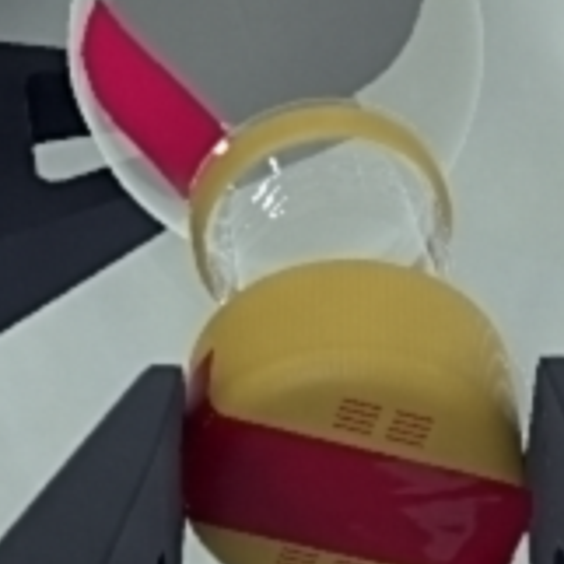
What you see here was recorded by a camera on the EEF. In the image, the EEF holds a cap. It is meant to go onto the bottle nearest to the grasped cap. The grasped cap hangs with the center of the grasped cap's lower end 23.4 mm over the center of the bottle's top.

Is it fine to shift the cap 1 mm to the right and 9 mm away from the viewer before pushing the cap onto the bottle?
Not yet. Swing the cap's back end 8 deg to the right, pivoting on its leading end. Then make that move, and slide it straight on.
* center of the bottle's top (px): (340, 301)
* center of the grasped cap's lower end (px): (349, 390)
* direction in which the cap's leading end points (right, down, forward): [0.02, -0.48, 0.88]
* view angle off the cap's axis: 42 deg
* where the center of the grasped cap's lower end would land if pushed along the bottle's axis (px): (316, 238)
